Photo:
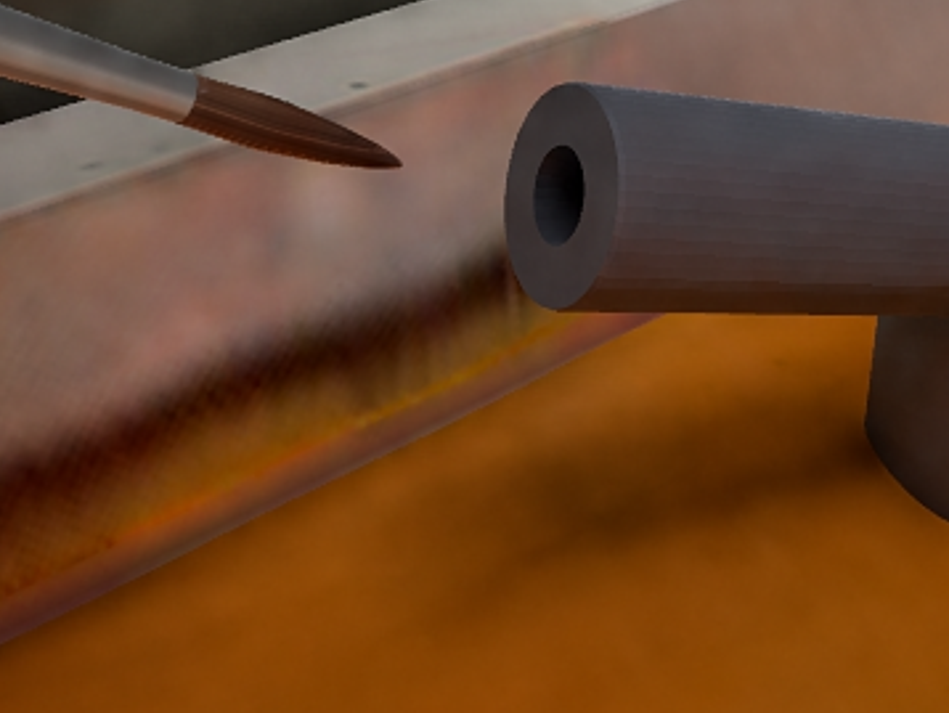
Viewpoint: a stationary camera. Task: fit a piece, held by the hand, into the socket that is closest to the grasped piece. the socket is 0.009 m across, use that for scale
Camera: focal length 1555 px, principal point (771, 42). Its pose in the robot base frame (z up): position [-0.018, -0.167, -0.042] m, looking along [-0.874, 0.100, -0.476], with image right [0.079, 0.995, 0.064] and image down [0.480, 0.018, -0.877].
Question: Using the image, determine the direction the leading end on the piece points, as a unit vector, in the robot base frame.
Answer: [-0.38, 0.75, -0.54]

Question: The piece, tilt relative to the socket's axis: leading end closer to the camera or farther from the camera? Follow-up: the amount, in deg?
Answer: 7 degrees farther

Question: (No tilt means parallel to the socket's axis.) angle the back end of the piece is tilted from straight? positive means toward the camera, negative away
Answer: +7°

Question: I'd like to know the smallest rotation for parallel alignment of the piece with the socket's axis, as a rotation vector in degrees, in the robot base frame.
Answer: [12, 6, -1]

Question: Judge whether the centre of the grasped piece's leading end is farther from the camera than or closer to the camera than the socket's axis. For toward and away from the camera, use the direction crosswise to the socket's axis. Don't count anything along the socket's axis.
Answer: closer

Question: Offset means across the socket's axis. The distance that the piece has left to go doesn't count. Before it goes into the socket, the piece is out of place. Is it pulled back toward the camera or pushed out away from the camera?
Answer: Pulled back

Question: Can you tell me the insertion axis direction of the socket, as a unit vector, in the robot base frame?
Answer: [-0.41, 0.85, -0.34]

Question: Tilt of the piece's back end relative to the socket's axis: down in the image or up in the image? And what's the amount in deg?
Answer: 11 degrees up

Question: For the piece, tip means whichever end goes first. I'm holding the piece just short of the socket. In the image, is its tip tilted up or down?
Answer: Down

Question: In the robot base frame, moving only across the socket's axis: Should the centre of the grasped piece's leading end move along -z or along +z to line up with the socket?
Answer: -z

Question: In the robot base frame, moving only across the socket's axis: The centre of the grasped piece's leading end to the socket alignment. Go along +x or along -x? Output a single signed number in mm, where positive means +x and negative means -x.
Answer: -2.1

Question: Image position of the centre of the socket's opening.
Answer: (558, 195)

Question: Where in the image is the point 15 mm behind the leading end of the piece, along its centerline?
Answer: (229, 111)

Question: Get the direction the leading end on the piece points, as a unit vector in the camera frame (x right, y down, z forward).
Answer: [0.68, 0.31, 0.66]

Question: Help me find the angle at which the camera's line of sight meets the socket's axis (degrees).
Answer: 60

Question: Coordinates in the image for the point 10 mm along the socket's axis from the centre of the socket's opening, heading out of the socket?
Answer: (455, 188)

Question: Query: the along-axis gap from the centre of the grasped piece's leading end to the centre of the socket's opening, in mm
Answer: 17.1

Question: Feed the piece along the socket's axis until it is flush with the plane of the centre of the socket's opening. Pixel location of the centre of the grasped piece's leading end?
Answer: (584, 178)

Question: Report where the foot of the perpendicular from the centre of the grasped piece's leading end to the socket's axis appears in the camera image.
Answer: (376, 183)

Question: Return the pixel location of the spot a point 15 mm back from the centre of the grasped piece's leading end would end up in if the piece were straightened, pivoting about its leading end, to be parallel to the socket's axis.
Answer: (211, 150)
